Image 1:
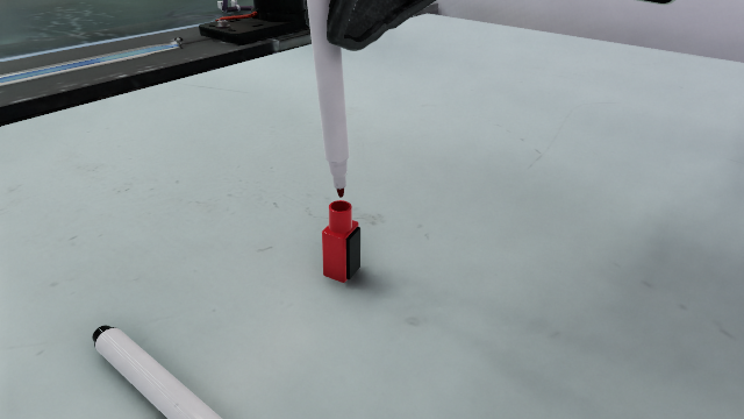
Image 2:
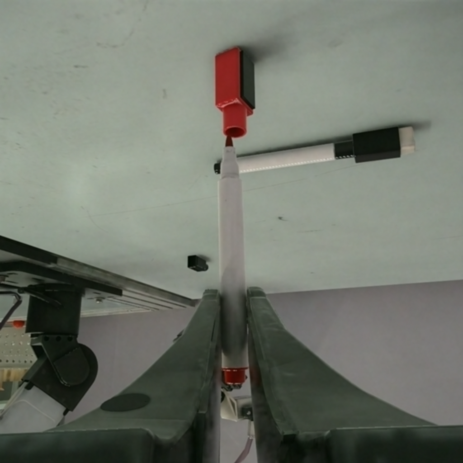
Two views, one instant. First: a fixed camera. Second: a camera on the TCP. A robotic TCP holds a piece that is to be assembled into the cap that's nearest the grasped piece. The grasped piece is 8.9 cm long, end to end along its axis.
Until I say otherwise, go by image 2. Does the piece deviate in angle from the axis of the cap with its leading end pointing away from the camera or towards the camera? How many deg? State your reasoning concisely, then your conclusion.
Leading end at (228, 136)
50 mm back along its center line: (232, 266)
If it were straight, that would be at (230, 264)
The difference has a component of 2.9 px away from the camera
At about 0.67 px/mm, that's 2.9 / 0.67 = 4.3 mm
Its tail end leans asin(4.3 / 50) = 5° that way, so its leading end points towards the camera
Answer: towards, 5 degrees

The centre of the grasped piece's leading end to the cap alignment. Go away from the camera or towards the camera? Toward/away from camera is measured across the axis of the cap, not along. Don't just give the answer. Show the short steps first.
Image 2: leading end at (228, 136), cap at (234, 132)
Image 1: leading end at (341, 196), cap at (340, 206)
Let g be the gap along the axis, d the offset away from image 2's camera, and s the offset to the right in image 2
s ≈ -2.3 mm
In image 2 it looks 1.4 mm out along the axis: 0.86 g + 0.51 d = 1.4
In image 1 it looks 0.4 mm across the axis (right is positive): -0.87 d + 0.5 s = 0.4
Solving: g = 2.7 mm, d = -1.8 mm
Answer: away

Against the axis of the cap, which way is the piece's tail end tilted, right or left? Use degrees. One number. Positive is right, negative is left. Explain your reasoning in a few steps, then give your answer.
Leading end at (228, 136)
50 mm back along its center line: (232, 266)
If it were straight, that would be at (230, 264)
The difference has a component of 2.1 px right
At about 2.86 px/mm, that's 2.1 / 2.86 = 0.7 mm
Its tail end leans asin(0.7 / 50) = 1° that way, so its leading end points left
Answer: 1
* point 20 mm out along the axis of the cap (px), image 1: (339, 160)
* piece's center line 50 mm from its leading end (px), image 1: (329, 73)
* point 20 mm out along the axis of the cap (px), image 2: (235, 179)
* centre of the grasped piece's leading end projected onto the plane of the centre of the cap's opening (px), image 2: (228, 129)
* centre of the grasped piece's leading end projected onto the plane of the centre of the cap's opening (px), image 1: (341, 202)

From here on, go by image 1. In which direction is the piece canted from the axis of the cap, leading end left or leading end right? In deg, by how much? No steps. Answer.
right, 4 degrees

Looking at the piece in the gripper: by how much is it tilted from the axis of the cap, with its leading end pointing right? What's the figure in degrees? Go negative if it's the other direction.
4
